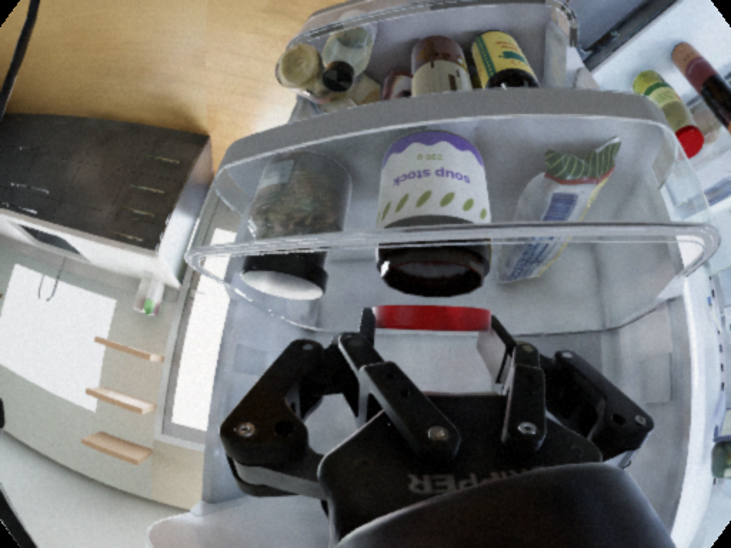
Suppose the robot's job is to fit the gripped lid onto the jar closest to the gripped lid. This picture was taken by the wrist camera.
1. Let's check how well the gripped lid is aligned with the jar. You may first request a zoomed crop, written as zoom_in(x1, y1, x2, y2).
zoom_in(330, 220, 530, 420)
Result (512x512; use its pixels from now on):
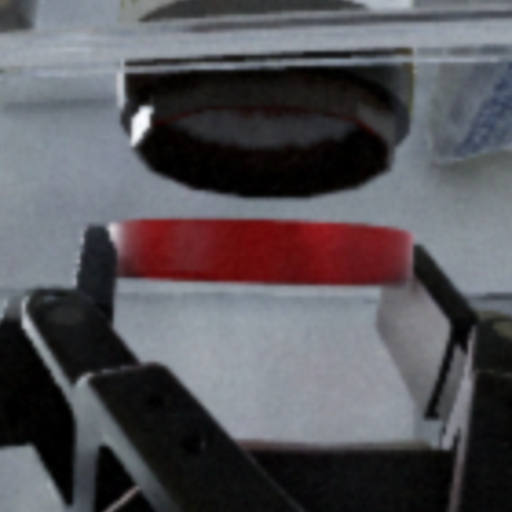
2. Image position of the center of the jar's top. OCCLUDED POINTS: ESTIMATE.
(264, 160)
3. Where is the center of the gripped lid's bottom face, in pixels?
(261, 231)
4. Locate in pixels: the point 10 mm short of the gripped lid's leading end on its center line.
(259, 279)
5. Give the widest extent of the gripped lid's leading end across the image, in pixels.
305 px
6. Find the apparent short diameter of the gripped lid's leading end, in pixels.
22 px
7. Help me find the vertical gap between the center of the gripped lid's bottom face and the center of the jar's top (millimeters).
15.8 mm
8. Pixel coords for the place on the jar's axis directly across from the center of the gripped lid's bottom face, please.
(260, 231)
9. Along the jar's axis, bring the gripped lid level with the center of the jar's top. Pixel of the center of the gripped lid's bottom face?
(264, 161)
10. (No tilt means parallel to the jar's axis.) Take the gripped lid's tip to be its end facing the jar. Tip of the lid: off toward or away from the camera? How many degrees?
Toward, 11°
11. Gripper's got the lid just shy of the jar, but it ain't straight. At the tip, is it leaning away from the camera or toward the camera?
Toward
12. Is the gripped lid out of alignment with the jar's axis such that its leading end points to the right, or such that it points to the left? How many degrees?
left, 1 degree
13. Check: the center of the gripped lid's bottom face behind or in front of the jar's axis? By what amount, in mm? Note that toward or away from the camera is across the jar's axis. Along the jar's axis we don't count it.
Hard to tell from this view: probably between 7.0 mm in front and 3.0 mm behind. I'd look again from closer, or from another side.
